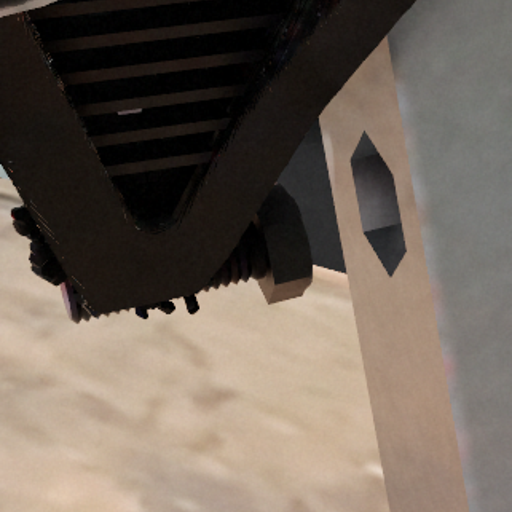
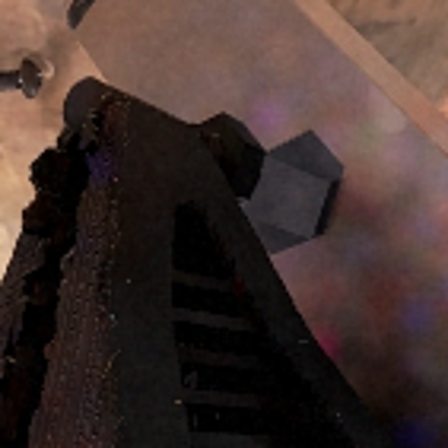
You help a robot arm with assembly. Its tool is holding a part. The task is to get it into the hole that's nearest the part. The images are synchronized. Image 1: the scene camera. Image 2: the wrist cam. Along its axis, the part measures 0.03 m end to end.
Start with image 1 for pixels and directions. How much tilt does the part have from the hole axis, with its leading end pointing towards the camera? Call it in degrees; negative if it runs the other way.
2

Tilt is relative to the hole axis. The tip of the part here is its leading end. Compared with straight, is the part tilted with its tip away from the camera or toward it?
It's tilted with its tip toward the camera.

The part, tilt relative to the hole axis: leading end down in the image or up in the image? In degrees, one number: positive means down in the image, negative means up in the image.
0
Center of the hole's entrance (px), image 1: [377, 204]
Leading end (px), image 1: [297, 238]
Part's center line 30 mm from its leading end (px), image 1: [66, 295]
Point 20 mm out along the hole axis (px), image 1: [230, 239]
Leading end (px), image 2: [230, 171]
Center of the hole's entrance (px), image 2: [291, 192]
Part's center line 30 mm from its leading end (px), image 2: [78, 102]
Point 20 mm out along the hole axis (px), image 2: [201, 156]
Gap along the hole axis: 11.7 mm
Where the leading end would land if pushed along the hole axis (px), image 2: [281, 191]
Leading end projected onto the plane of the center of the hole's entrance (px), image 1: [382, 218]
